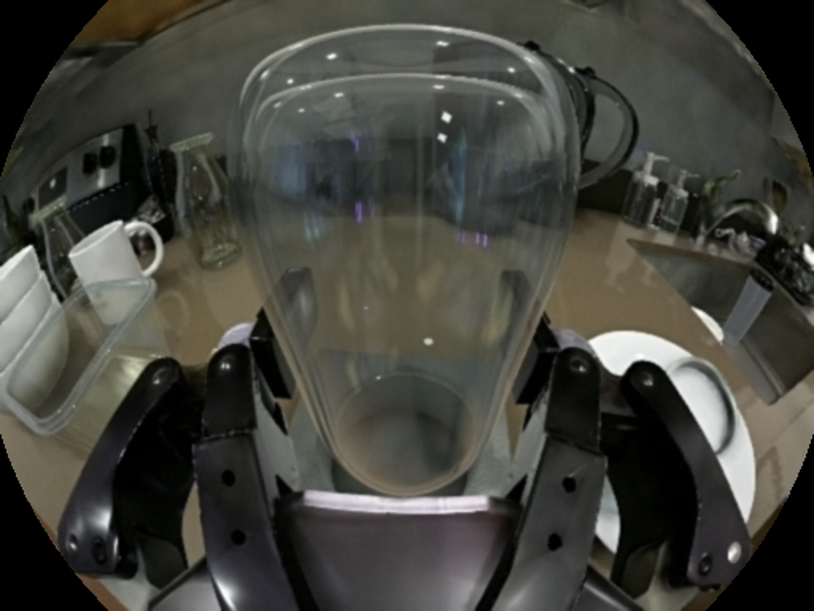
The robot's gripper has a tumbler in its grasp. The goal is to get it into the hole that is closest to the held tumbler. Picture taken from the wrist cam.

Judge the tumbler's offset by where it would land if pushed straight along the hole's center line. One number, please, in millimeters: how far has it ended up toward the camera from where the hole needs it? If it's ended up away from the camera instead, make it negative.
-4.6 mm
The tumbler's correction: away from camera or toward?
Toward the camera.
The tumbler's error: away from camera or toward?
Away from the camera.
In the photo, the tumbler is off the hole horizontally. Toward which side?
The right side
